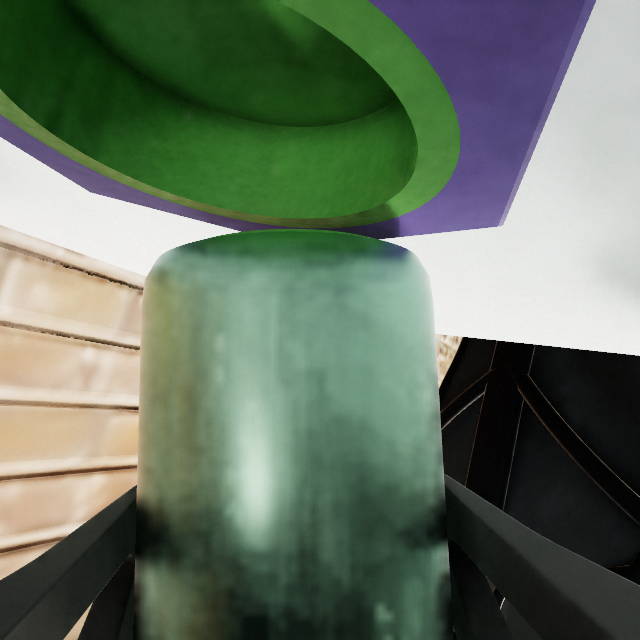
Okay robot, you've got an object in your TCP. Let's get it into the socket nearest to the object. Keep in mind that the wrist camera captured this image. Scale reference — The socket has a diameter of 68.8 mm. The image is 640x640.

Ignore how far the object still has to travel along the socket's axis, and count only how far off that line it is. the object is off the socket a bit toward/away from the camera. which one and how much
away, 30.9 mm

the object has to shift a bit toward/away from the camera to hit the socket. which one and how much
toward, 30.9 mm

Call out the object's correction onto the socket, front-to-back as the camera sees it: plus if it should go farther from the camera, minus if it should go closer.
-30.9 mm

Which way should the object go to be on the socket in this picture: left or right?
left

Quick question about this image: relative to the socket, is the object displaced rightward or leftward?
It's displaced rightward.

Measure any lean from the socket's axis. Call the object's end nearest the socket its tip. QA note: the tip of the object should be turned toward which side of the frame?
Right
